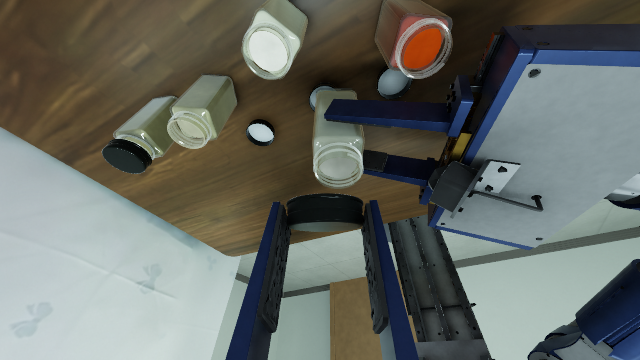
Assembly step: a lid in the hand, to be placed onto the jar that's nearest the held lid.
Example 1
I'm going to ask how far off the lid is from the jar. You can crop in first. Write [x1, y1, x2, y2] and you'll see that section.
[210, 60, 450, 300]
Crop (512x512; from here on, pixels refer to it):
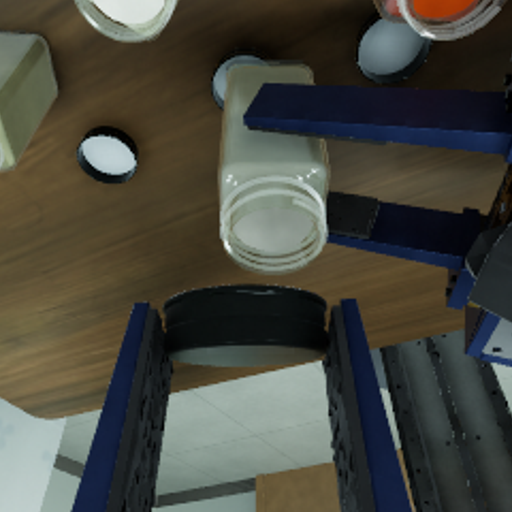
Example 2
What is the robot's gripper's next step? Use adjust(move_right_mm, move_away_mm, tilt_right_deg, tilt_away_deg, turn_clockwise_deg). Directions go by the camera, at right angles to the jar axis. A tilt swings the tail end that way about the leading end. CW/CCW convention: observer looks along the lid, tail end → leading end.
adjust(9.1, 20.5, 0, -23, 0)
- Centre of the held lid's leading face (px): [244, 306]
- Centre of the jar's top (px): [274, 243]
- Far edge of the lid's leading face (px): [247, 323]
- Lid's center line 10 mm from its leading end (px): [245, 346]
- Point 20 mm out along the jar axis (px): [276, 288]
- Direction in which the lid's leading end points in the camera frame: [-0.01, -0.94, 0.34]
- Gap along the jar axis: 43 mm
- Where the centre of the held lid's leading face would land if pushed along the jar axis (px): [245, 199]
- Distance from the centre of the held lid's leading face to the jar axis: 22 mm
